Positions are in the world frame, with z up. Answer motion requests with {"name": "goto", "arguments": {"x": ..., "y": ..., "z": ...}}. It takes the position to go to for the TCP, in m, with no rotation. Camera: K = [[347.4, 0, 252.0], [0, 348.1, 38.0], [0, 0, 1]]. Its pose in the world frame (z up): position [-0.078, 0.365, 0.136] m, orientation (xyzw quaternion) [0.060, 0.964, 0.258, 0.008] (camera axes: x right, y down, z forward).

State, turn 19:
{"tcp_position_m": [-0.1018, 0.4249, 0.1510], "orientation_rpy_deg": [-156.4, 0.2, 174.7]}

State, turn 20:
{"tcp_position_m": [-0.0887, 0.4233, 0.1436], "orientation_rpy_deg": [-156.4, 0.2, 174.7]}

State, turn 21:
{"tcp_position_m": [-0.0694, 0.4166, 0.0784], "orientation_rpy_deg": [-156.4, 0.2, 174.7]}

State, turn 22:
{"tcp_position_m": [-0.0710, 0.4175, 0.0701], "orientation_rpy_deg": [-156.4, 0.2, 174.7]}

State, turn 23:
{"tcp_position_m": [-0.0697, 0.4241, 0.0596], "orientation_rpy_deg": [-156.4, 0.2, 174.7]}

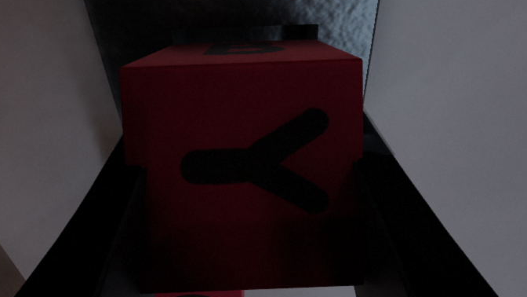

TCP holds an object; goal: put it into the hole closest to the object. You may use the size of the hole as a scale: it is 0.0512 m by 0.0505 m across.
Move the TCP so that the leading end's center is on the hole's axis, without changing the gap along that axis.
{"name": "goto", "arguments": {"x": -0.0702, "y": 0.4216, "z": 0.0596}}

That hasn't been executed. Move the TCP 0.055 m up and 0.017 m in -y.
{"name": "goto", "arguments": {"x": -0.0697, "y": 0.4071, "z": 0.1146}}

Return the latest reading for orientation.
[-156.4, 0.2, 174.7]
